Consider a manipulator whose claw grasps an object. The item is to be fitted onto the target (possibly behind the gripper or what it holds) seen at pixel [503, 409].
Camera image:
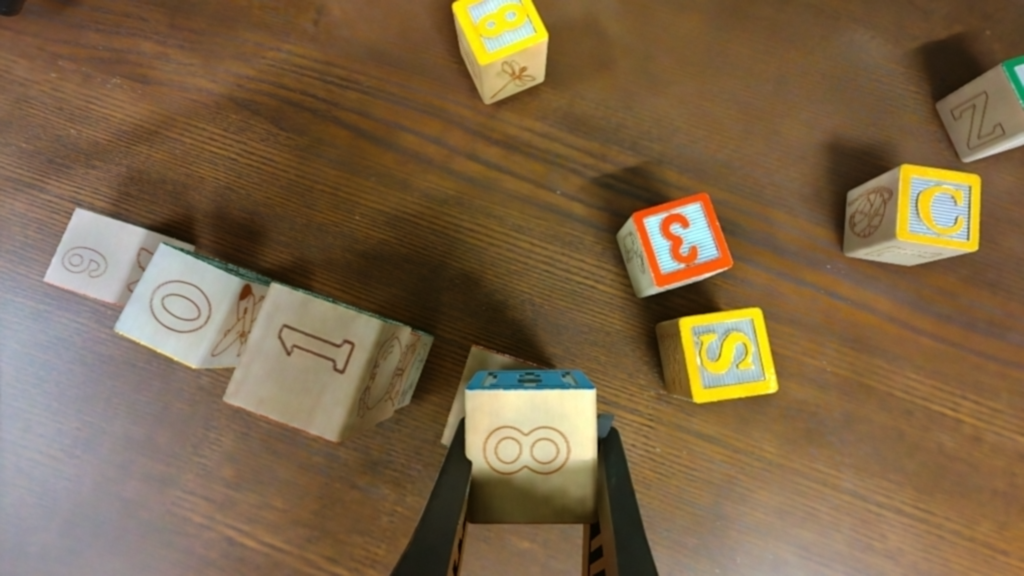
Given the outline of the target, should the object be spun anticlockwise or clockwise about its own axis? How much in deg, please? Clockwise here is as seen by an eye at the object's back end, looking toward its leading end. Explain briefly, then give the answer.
Across its leading end, its midline runs from x=478, y=423 to x=581, y=423
Matched to the target, that would run from x=480, y=407 to x=579, y=439
So it's rolled about 18° anticlockwise
Answer: 18 degrees clockwise

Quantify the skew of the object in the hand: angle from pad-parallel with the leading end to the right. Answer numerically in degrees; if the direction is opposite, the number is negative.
0

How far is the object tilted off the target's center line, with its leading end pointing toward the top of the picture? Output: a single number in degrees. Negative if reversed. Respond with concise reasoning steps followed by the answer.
Leading end at x=529, y=423
20 mm back along its center line: x=530, y=443
If it were straight, that would be at x=531, y=434
The difference has a component of 9.0 px toward the bottom of the picture
At about 4.28 px/mm, that's 9.0 / 4.28 = 2.1 mm
Its back end leans asin(2.1 / 20) = 6° that way, so its leading end points toward the top of the picture
Answer: 6

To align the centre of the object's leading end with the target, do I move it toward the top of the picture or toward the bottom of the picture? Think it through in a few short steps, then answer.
Leading end at x=529, y=423, target at x=503, y=409
Gap along the axis ≈ 3.0 mm
Pushed straight on, it lands at x=529, y=421
Its miss has a component of 12.3 px toward the bottom of the picture
Scale that way ≈ 3.54 px/mm
Offset = 12.3 / 3.54 = 3.5 mm
Answer: up

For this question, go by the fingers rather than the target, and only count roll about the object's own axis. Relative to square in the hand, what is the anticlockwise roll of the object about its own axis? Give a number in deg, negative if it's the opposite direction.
5

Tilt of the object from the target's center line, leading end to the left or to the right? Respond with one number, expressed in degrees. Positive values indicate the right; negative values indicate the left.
1

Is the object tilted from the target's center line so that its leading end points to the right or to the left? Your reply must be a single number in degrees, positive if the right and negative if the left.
1

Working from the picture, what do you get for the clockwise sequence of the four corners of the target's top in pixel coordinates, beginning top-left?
x=472, y=344, x=566, y=374, x=536, y=477, x=439, y=445

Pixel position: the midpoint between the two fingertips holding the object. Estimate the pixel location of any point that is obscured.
x=534, y=432

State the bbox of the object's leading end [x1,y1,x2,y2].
[477, 369, 582, 476]
